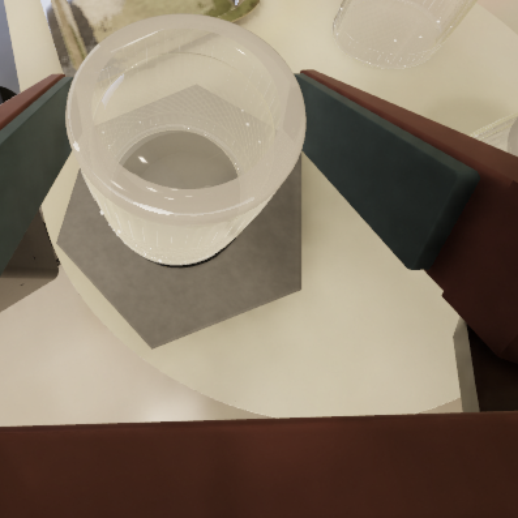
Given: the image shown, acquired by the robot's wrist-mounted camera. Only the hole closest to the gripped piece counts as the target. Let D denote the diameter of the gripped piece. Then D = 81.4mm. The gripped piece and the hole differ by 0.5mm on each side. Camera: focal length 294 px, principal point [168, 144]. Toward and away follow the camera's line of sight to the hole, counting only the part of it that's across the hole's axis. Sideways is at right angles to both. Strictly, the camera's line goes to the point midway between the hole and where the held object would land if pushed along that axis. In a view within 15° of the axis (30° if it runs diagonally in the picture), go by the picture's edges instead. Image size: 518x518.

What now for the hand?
Swing the gripped piece's top 9.4° left and 5.8° away from the camera, pivoting on its lower end. Then slide it straight in.
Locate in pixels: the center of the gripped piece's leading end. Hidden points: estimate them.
[175, 188]
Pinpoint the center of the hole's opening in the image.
[177, 193]
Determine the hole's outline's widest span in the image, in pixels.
138 px
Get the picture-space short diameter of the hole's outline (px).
133 px
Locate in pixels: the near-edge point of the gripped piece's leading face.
[212, 255]
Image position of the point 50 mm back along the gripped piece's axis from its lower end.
[179, 155]
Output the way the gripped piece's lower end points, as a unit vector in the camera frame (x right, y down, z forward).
[-0.01, 0.41, 0.91]
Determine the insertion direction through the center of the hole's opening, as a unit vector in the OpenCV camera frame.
[0.18, 0.41, 0.89]
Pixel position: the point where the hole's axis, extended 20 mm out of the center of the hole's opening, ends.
[172, 183]
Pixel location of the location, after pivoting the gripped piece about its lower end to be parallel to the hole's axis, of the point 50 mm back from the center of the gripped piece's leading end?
[156, 154]
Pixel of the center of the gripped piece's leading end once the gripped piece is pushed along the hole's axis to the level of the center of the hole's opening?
[178, 192]
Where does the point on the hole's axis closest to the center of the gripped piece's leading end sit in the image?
[175, 188]
